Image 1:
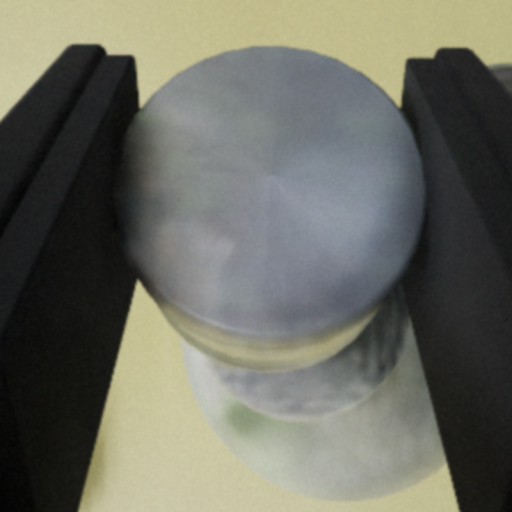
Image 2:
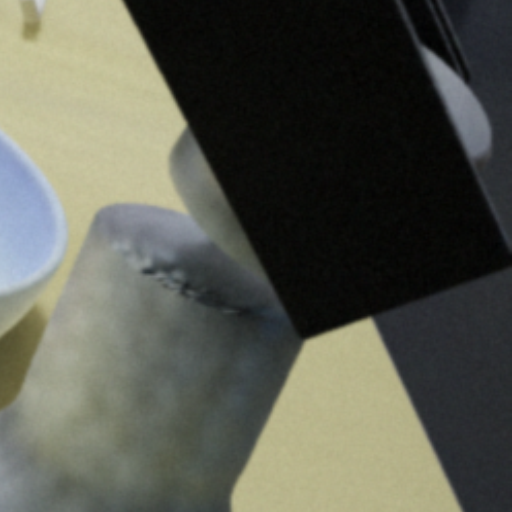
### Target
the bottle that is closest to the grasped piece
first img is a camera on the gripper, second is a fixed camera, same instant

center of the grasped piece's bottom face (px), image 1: [269, 244]
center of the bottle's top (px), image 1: [298, 302]
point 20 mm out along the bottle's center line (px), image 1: [270, 286]
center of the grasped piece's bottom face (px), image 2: [275, 225]
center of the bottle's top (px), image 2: [206, 262]
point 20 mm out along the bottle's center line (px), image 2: [277, 105]
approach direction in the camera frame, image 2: [-0.34, 0.86, 0.38]
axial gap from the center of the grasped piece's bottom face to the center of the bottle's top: 5.9 mm
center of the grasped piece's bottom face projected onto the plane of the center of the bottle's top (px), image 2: [254, 270]
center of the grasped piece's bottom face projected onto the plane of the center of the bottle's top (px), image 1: [277, 252]
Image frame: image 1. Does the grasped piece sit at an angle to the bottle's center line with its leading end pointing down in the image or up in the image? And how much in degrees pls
down, 7°
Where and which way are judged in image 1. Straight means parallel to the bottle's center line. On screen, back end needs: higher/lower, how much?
Lower, 7°
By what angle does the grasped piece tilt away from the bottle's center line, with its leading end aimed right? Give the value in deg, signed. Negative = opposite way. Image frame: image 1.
-10
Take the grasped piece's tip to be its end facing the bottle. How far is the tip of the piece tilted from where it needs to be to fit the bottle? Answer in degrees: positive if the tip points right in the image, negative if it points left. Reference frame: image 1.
-10°
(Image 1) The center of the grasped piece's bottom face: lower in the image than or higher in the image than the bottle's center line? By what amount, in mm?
higher, 6.2 mm
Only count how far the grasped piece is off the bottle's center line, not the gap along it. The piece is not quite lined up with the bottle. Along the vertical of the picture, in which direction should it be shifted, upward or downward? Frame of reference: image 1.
Downward
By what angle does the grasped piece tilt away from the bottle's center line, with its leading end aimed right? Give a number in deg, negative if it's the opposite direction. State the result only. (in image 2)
-10
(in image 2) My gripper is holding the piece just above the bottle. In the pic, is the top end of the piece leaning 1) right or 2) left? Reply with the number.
1
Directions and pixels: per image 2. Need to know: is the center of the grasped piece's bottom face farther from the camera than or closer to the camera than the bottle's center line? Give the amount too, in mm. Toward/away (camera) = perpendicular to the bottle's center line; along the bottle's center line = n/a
farther, 4.2 mm
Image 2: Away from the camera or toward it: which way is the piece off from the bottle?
away
